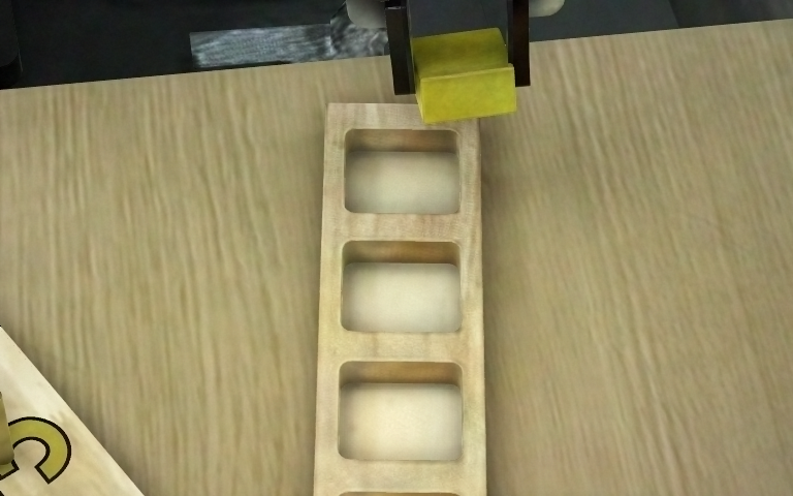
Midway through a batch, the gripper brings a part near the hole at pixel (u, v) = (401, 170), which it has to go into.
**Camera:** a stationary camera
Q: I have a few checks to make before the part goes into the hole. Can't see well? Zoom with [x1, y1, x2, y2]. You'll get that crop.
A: [280, 0, 700, 420]
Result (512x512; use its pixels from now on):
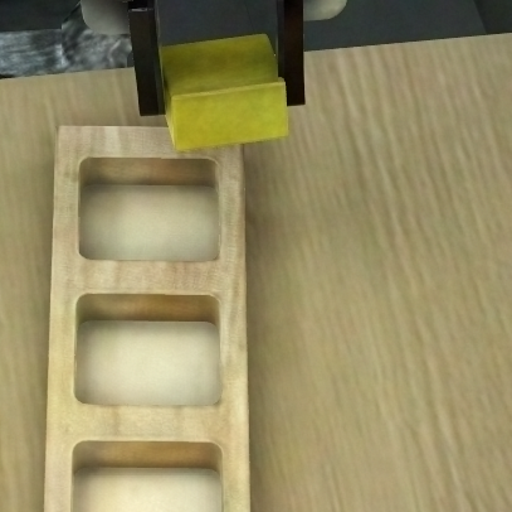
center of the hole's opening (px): (148, 207)
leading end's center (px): (223, 119)
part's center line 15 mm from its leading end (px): (220, 71)
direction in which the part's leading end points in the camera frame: [0.08, 0.85, 0.53]
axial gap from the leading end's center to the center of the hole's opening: 27.6 mm
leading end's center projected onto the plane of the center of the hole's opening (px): (221, 187)
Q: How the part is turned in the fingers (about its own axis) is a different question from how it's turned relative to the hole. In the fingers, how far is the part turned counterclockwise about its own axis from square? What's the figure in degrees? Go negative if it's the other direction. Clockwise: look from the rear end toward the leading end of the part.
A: 7
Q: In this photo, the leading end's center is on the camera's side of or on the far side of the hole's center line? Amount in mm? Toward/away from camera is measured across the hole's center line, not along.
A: far side, 8.3 mm
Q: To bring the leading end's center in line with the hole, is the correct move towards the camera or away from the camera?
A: towards
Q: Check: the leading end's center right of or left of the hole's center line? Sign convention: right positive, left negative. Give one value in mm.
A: 20.4
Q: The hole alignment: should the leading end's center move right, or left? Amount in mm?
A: left, 20.4 mm
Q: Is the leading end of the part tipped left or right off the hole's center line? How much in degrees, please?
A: right, 5 deg
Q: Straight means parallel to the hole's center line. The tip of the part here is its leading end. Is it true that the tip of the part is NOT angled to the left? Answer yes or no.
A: yes
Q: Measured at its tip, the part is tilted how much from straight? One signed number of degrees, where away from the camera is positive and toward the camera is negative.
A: -18°
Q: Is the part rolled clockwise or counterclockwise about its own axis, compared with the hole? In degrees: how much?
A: counterclockwise, 9 deg
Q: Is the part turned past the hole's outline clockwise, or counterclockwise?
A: counterclockwise
